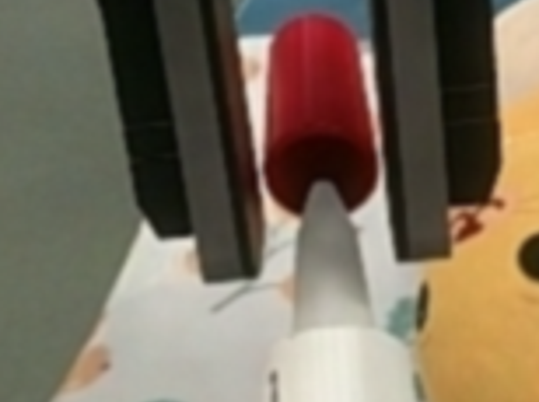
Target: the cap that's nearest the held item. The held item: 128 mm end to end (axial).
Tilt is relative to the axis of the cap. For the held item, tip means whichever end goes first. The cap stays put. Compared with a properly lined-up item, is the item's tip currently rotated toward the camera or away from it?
The tip is rotated 21° toward the camera.
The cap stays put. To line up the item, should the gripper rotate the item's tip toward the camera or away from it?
Rotate the tip 21° away from the camera.
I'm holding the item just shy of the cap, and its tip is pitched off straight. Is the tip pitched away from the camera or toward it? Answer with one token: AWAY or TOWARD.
TOWARD
